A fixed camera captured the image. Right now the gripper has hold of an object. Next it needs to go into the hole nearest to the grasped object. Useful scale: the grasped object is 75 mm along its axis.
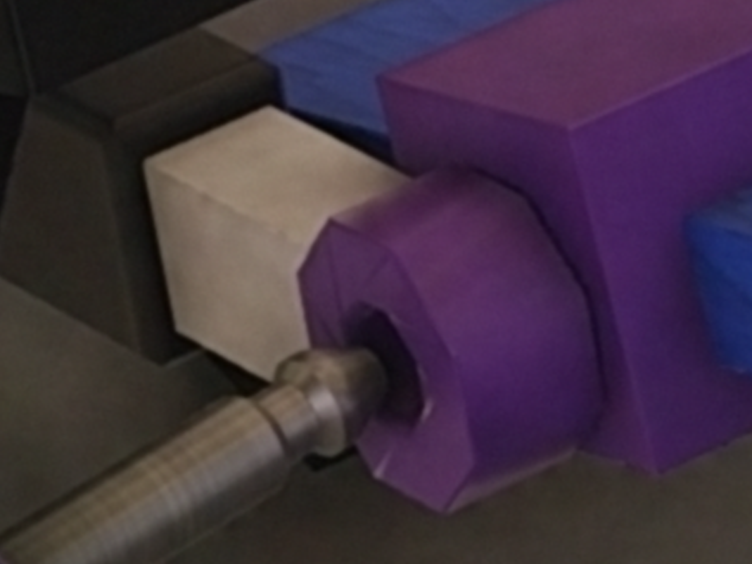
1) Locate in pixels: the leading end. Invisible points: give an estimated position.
[371, 369]
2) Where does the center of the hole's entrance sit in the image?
[384, 365]
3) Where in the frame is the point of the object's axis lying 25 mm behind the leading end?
[114, 527]
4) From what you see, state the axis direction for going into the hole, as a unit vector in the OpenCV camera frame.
[0.82, -0.36, 0.45]
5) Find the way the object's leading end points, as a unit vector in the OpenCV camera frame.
[0.75, -0.42, 0.50]
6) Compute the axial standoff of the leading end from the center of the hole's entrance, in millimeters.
1.1 mm
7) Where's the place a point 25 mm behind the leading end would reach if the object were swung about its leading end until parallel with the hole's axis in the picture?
[92, 504]
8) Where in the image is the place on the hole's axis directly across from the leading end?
[372, 371]
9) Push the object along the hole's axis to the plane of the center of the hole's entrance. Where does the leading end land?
[383, 363]
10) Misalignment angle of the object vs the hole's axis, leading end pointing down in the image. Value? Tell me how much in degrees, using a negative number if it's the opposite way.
-5.0
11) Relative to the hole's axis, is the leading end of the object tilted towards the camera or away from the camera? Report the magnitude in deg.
away, 3.5°
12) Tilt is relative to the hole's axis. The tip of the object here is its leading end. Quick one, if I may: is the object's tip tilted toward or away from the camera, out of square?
Away
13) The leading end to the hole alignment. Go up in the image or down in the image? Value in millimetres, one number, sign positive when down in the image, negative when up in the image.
0.2
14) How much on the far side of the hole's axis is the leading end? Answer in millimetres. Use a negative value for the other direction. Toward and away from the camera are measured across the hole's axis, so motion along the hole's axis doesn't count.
0.0
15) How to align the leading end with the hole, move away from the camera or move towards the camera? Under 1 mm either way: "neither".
neither
